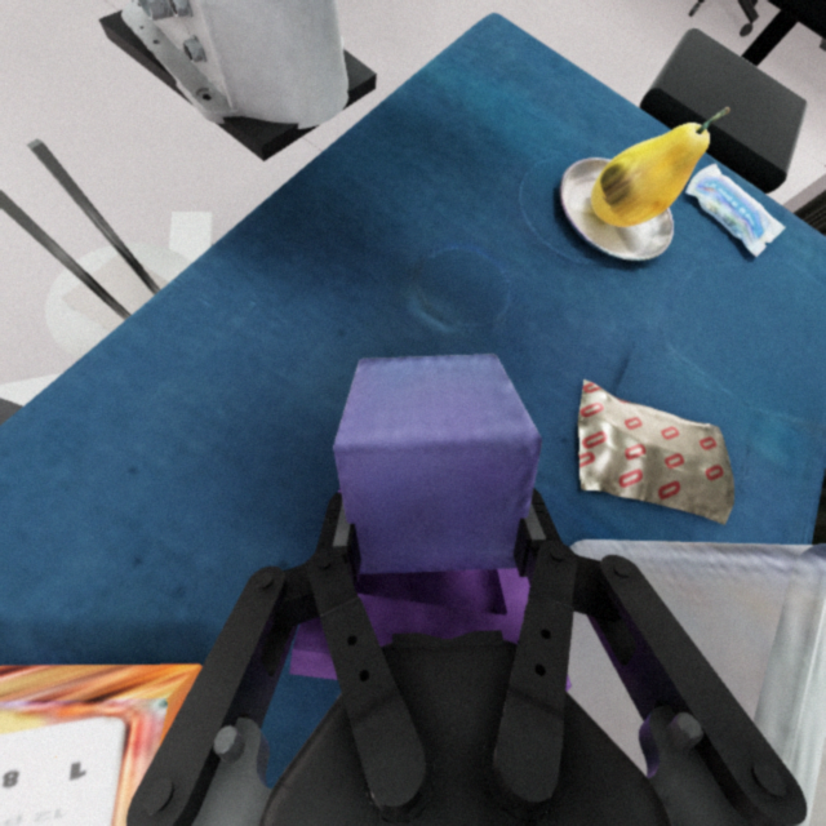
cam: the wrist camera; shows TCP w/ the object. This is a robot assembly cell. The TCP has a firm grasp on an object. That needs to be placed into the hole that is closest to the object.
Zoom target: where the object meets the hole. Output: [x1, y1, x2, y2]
[210, 270, 640, 700]
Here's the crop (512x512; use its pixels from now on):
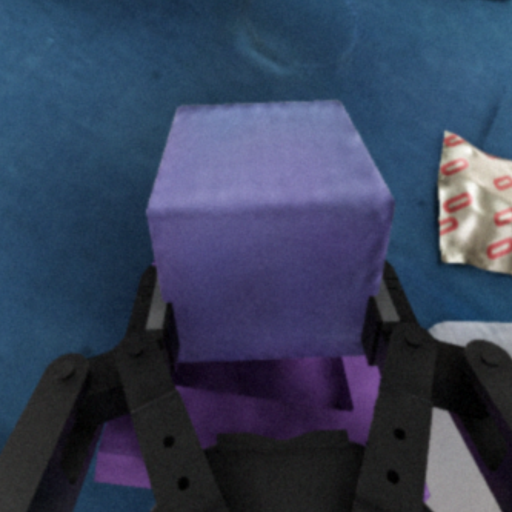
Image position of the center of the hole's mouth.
(255, 316)
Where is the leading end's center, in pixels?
(263, 285)
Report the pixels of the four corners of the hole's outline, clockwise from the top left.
(184, 247), (321, 272), (354, 412), (157, 382)
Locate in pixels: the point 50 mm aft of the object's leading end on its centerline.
(262, 190)
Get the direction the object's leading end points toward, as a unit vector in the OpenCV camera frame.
[0.03, 0.85, 0.53]
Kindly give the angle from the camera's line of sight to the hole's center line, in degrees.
45 deg
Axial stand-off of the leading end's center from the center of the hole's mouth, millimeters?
13.5 mm
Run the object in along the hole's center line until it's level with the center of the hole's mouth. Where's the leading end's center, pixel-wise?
(256, 307)
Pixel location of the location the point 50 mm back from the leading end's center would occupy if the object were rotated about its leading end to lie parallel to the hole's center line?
(295, 188)
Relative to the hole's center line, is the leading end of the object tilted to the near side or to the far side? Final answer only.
Far side
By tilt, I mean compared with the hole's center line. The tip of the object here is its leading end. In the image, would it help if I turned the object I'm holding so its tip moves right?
No
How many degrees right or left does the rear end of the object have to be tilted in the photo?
13° right.
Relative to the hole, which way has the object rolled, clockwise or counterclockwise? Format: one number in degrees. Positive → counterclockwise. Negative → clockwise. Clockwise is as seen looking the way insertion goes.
1
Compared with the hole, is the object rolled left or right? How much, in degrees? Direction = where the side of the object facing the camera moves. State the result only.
Right, 1 deg
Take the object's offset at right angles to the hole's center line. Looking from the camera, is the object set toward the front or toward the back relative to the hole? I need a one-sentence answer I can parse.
It is set toward the back.
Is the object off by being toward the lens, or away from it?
Away from the lens, 5.1 mm.
